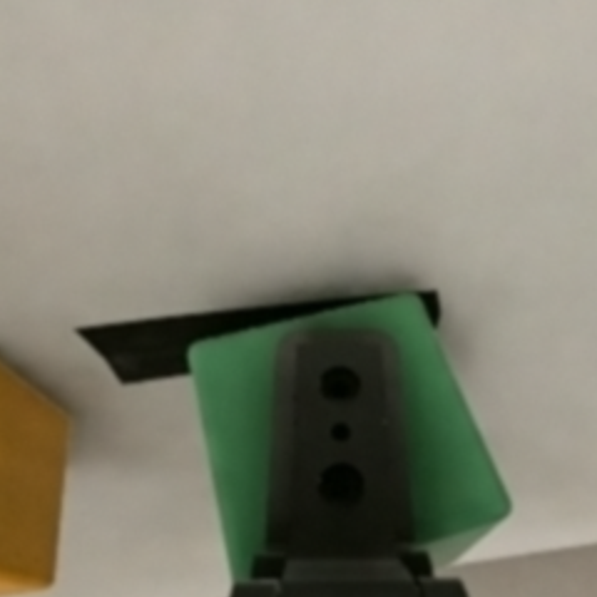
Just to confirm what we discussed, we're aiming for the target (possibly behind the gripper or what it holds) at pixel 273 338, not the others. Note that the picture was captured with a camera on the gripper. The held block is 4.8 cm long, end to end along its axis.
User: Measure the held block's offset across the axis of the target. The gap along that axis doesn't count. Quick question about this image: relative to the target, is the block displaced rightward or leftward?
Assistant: It's displaced rightward.

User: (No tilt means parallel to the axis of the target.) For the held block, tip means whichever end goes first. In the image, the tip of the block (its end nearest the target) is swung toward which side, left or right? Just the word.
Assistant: left

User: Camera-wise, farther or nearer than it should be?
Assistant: Nearer
